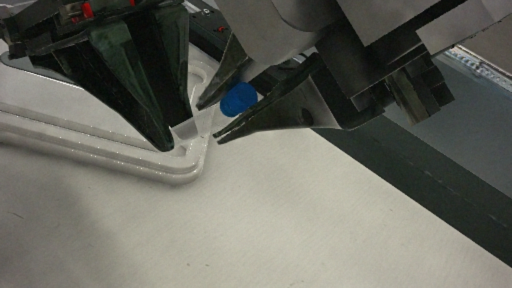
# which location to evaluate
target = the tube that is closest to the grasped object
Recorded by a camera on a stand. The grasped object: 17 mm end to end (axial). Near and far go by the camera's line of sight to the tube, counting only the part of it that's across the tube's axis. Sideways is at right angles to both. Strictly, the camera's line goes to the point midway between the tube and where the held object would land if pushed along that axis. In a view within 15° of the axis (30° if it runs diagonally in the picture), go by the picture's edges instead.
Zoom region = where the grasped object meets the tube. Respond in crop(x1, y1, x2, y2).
crop(170, 60, 270, 160)
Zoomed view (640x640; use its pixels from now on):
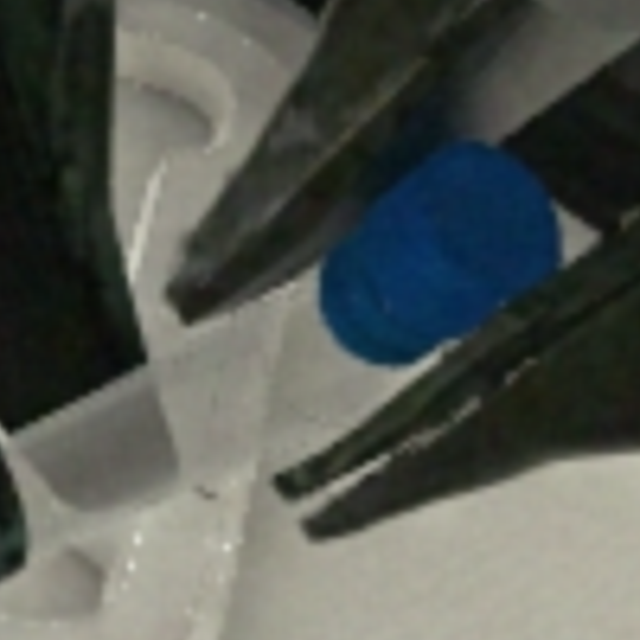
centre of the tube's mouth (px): [326, 353]
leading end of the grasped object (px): [368, 309]
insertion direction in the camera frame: [-0.58, 0.21, 0.79]
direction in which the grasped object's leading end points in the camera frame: [-0.59, 0.35, 0.73]
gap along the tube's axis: 15 mm
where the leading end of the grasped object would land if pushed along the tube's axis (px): [265, 360]
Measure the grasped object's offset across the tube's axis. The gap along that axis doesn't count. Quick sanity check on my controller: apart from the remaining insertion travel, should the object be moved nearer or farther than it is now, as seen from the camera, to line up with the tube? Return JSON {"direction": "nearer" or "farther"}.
{"direction": "farther"}
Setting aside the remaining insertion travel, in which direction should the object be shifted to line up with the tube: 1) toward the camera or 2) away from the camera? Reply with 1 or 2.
2
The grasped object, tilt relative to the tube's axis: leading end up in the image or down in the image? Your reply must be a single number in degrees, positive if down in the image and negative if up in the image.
7
